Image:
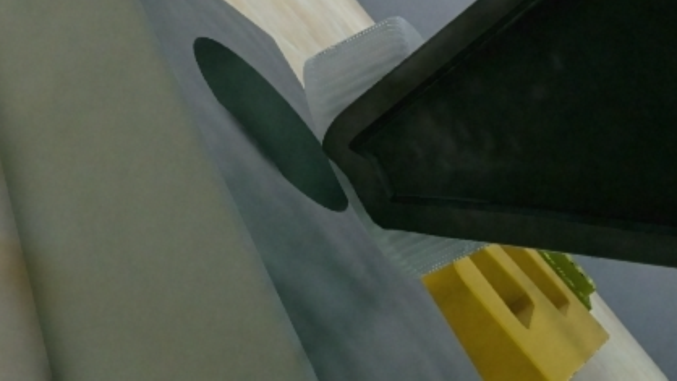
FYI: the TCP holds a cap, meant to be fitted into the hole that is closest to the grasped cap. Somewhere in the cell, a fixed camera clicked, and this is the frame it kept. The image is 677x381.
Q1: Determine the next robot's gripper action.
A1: Swing the cap's tail end 14° toward the top of the picture and 3° further from the camera, pivoting on its leading end. Shift the cap 12.3 mm toward the top of the picture and 7.8 mm further from the camera. Then push it straight in.
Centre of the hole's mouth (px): (272, 121)
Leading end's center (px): (364, 164)
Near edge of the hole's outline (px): (245, 137)
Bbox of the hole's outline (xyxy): [193, 37, 348, 211]
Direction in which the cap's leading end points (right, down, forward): [-0.84, 0.46, 0.28]
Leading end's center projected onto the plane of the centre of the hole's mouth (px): (321, 201)
